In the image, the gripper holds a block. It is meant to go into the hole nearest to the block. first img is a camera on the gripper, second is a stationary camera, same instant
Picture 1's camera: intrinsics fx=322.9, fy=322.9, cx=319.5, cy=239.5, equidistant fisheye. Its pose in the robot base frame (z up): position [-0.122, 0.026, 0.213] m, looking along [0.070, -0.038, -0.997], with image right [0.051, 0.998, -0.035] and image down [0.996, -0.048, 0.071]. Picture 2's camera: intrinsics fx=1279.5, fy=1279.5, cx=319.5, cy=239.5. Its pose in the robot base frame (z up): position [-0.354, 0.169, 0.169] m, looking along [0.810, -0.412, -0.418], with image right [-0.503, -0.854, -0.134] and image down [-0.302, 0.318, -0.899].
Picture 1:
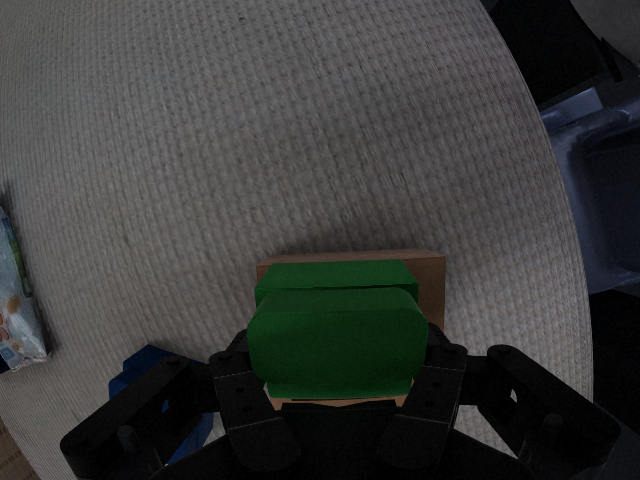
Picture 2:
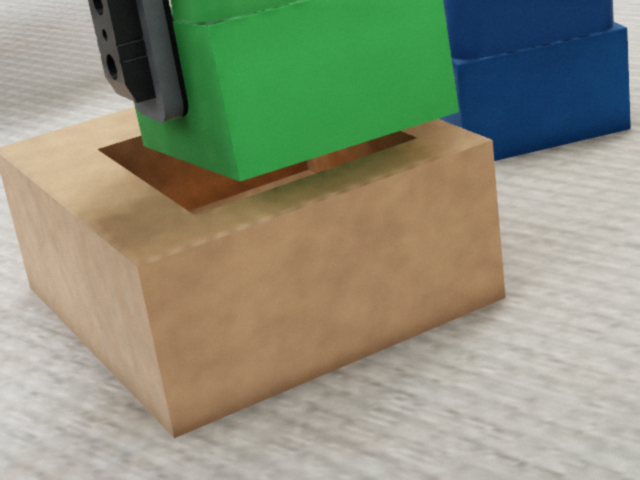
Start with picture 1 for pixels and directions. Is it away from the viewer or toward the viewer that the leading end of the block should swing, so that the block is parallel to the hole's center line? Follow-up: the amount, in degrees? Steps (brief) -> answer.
Leading end at [338, 320]
50 mm back along its center line: [338, 376]
If it were straight, that would be at [340, 363]
The difference has a component of 14.0 px away from the viewer
At about 2.37 px/mm, that's 14.0 / 2.37 = 5.9 mm
Its tail end leans asin(5.9 / 50) = 7° that way, so its leading end points toward the viewer
Answer: 7° away
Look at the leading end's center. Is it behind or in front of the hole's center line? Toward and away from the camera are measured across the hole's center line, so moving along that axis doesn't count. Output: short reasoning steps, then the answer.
Picture 1: leading end at [338, 320], hole at [346, 349]
Picture 2: leading end at [295, 129], hole at [251, 143]
Let g be the gap along the axis, d the offset away from picture 1's camera, and s the offset to the right in picture 1
s ≈ -3.2 mm
In picture 1 it looks -15.2 mm out along the axis: 0.4 g + 0.92 d + 0.02 s = -15.2
In picture 2 it looks 1.8 mm out along the axis: 0.94 g + 0.3 d - 0.16 s = 1.8
Solving: g = 7.7 mm, d = -19.8 mm
Answer: in front
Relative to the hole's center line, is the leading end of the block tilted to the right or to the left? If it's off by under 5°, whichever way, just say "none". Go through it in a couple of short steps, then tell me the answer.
Leading end at [338, 320]
50 mm back along its center line: [338, 376]
If it were straight, that would be at [340, 363]
The difference has a component of 3.3 px to the left
At about 2.74 px/mm, that's 3.3 / 2.74 = 1.2 mm
Its tail end leans asin(1.2 / 50) = 1° that way, so its leading end points to the right
Answer: none
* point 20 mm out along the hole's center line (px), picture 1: [348, 365]
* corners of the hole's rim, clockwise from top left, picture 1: [281, 293], [406, 287], [404, 395], [291, 400]
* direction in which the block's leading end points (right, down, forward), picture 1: [0.05, -0.19, 0.98]
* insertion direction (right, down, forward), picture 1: [0.03, -0.07, 1.00]
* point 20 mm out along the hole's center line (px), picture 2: [239, 75]
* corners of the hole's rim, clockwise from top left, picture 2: [96, 149], [296, 87], [417, 138], [194, 215]
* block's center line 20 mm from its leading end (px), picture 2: [280, 55]
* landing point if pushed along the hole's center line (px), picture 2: [299, 157]
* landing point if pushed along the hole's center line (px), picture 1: [337, 315]
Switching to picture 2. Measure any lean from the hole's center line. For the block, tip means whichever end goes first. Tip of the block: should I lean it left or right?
Left.
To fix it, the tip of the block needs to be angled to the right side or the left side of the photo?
It needs to be angled to the left side.
